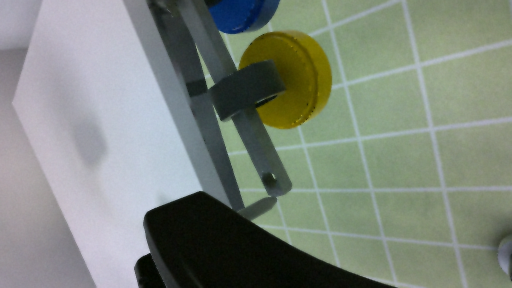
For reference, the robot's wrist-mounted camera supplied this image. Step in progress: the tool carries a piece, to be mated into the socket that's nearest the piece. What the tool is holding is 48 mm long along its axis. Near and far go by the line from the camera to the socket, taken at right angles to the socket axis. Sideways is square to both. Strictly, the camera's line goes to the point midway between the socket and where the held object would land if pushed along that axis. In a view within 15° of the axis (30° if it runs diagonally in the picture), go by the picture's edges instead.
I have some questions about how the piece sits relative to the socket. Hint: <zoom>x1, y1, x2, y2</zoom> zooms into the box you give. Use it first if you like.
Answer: <zoom>240, 160, 340, 260</zoom>
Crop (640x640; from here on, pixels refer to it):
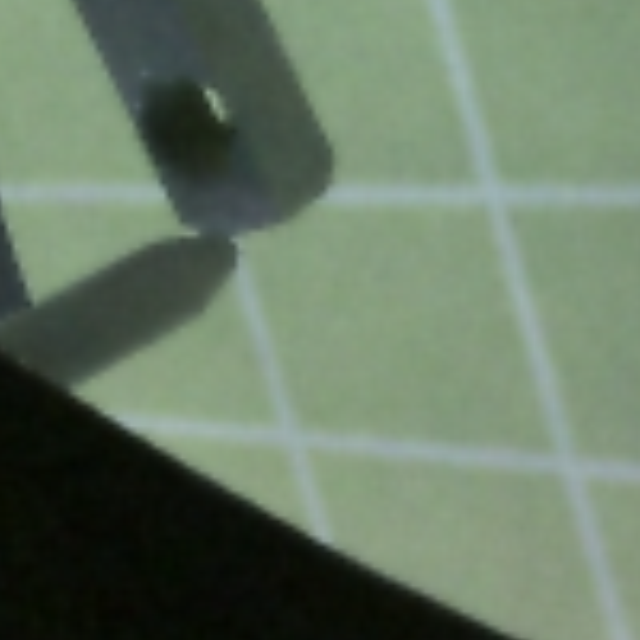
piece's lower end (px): (229, 249)
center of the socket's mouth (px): (185, 128)
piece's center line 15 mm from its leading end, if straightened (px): (74, 364)
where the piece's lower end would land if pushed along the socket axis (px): (255, 229)

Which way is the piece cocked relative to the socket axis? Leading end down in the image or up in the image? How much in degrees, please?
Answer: down, 6°

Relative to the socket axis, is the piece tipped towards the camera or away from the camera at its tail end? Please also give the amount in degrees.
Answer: away, 2°

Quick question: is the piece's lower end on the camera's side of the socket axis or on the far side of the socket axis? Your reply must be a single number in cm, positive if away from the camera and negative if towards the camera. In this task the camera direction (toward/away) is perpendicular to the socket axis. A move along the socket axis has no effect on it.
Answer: 0.00

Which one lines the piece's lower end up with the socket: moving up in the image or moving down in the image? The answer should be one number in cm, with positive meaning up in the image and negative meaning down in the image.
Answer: 0.77

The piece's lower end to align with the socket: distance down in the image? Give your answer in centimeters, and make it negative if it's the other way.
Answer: -0.77
